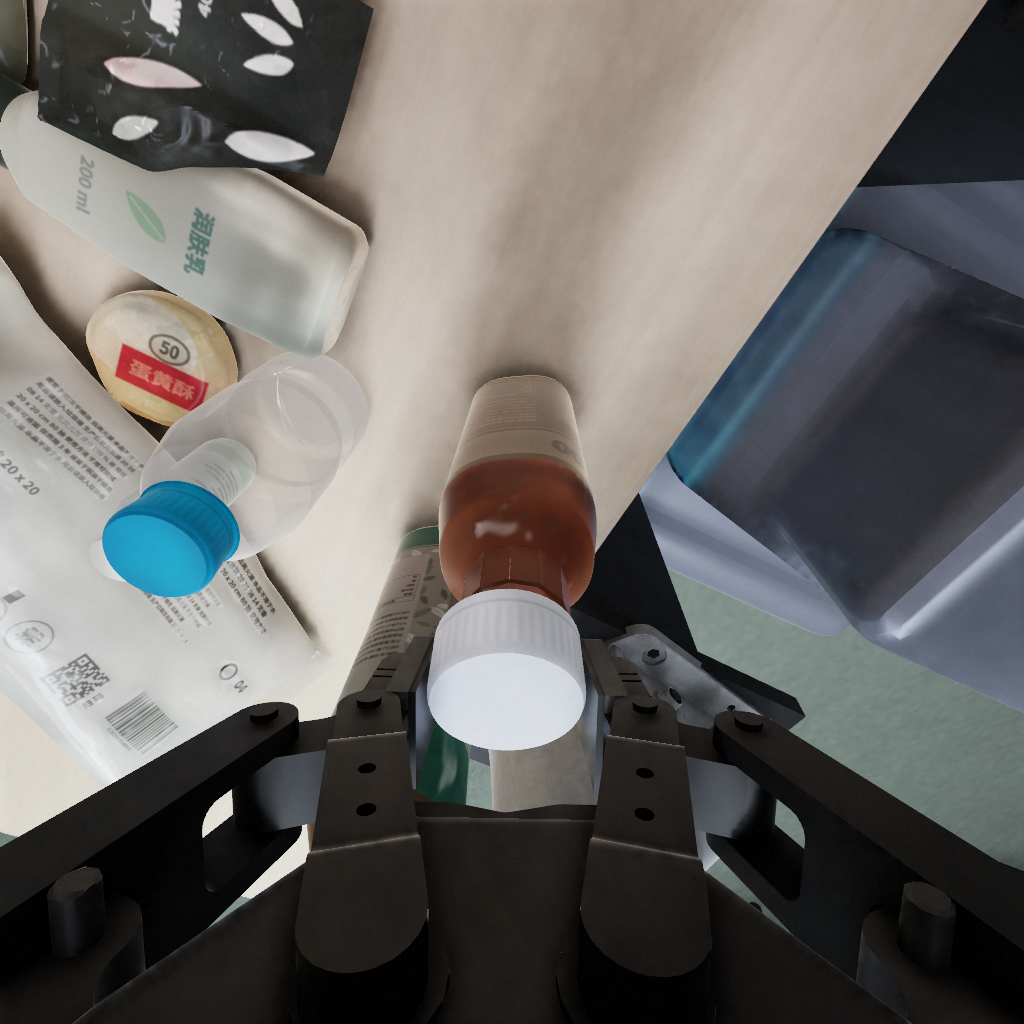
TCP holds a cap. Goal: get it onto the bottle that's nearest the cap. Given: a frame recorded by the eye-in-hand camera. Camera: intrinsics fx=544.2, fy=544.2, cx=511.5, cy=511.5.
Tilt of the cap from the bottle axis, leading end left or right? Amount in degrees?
2 deg left
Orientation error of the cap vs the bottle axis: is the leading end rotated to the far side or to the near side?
Near side
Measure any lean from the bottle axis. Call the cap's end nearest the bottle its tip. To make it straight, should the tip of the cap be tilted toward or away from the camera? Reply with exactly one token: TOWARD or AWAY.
AWAY
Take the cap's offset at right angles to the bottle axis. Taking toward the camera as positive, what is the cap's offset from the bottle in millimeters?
4 mm
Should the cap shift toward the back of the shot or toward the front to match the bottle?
Toward the back
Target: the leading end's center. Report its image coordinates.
[507, 639]
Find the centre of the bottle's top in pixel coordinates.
[513, 624]
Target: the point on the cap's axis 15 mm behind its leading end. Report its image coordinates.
[506, 685]
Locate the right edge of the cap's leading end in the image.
[578, 641]
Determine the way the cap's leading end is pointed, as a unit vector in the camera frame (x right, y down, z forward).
[0.01, -0.56, 0.83]
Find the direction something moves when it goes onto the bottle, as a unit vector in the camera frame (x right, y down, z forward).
[0.03, -0.50, 0.87]
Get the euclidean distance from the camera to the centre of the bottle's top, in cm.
16.1 cm
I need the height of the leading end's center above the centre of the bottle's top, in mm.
10
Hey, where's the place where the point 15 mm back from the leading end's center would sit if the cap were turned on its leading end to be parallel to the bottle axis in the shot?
[505, 682]
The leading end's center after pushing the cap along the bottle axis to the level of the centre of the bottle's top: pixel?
[508, 614]
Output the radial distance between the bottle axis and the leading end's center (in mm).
4
